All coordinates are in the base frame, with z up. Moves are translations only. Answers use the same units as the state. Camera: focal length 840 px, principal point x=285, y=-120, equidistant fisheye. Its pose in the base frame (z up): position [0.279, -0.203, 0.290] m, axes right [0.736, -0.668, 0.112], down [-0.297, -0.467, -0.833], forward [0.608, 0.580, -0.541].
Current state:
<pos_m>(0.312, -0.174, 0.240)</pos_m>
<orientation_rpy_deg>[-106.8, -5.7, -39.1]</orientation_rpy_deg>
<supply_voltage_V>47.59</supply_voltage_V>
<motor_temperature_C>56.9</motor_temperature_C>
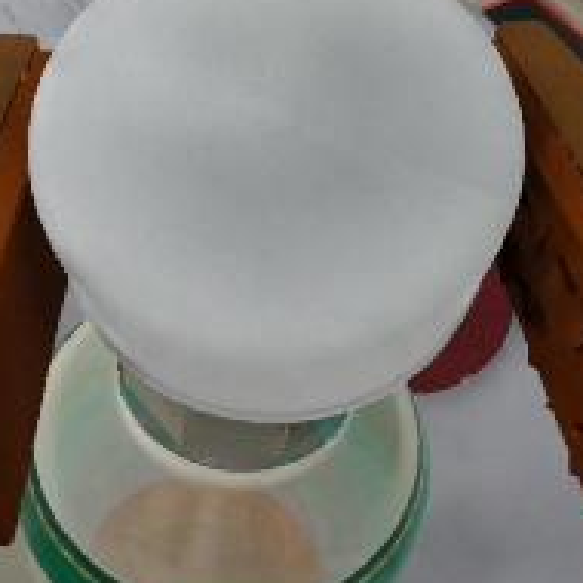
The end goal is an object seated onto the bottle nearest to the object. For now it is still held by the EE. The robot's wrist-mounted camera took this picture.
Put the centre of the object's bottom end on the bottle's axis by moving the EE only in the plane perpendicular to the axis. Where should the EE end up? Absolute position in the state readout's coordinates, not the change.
(0.315, -0.171, 0.240)
